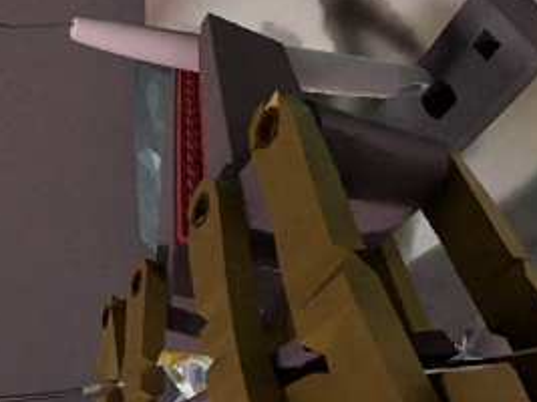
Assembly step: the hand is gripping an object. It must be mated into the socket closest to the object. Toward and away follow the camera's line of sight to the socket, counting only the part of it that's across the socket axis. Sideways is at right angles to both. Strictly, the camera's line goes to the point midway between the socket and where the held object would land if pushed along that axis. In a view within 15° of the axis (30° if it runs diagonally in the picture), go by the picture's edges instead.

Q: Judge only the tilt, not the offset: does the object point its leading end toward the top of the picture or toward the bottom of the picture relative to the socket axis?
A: Down

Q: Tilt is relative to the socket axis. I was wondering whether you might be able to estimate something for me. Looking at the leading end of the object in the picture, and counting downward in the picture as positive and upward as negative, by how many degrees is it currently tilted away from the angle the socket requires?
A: +13°

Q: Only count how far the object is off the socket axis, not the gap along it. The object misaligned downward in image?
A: No

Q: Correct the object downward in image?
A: Yes
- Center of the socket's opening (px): (438, 99)
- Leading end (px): (424, 82)
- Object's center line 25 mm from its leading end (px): (385, 79)
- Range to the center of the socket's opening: 20.7 cm
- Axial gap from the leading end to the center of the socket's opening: 3.7 mm
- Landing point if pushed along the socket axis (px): (429, 81)
